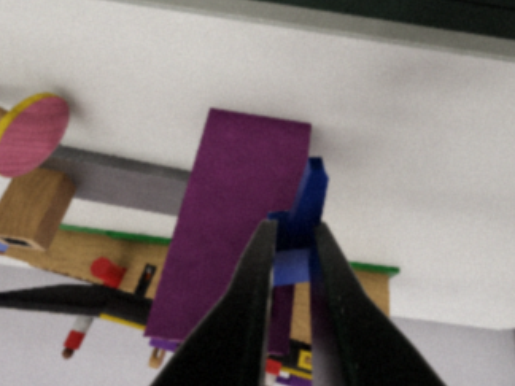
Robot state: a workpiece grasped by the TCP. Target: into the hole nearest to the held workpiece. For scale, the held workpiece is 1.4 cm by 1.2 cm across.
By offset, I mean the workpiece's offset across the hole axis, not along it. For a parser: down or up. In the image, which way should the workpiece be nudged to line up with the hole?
down
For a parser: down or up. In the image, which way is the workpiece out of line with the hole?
up
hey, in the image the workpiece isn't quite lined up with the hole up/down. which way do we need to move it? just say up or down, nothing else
down
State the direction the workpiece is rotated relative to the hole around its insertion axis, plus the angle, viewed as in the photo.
counterclockwise, 13.0°
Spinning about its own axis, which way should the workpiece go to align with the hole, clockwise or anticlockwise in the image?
It should go clockwise.
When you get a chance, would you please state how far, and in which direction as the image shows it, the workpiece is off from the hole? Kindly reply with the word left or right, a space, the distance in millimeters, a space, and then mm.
right 11 mm
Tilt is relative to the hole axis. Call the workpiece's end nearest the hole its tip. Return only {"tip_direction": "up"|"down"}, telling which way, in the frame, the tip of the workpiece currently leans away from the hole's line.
{"tip_direction": "down"}
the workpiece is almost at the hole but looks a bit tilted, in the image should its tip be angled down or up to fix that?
its tip should be angled up.
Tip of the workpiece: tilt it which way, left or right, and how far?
4.4° to the left
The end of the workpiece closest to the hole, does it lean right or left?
It leans right.
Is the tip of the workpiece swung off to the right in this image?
Yes.
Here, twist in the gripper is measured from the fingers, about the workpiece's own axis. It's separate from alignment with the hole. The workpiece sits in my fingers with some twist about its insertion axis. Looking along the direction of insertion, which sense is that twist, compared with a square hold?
Counterclockwise
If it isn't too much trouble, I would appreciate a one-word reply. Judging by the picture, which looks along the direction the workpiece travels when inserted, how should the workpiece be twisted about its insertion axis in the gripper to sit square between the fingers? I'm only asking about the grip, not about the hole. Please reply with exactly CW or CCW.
CW
